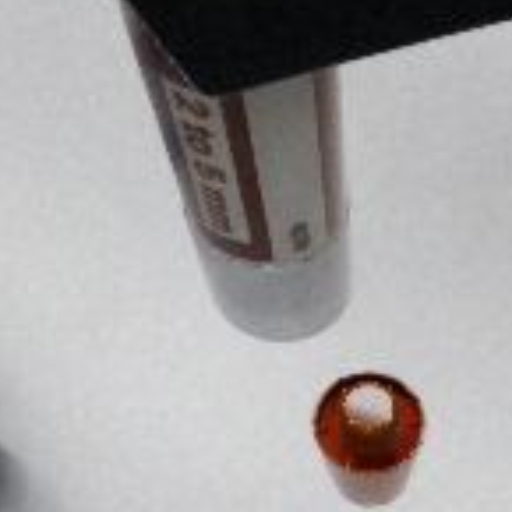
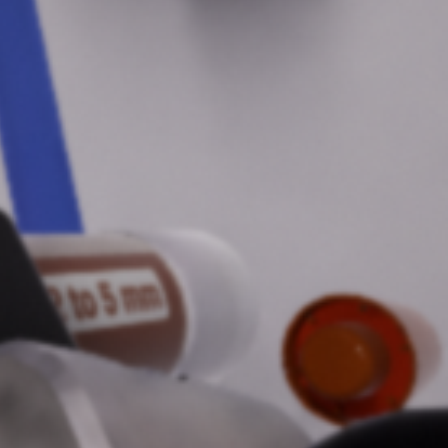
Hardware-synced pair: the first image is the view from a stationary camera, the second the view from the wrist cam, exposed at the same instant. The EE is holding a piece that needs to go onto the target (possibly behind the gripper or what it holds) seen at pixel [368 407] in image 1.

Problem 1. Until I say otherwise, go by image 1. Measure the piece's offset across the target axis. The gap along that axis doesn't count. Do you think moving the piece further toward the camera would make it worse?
No

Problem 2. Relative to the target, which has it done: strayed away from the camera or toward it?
away

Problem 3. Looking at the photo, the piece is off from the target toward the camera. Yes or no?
No

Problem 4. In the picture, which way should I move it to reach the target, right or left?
right

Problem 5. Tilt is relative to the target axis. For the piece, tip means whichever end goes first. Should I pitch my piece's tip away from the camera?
No.

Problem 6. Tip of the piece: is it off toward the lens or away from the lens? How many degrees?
Away from the lens, 2°
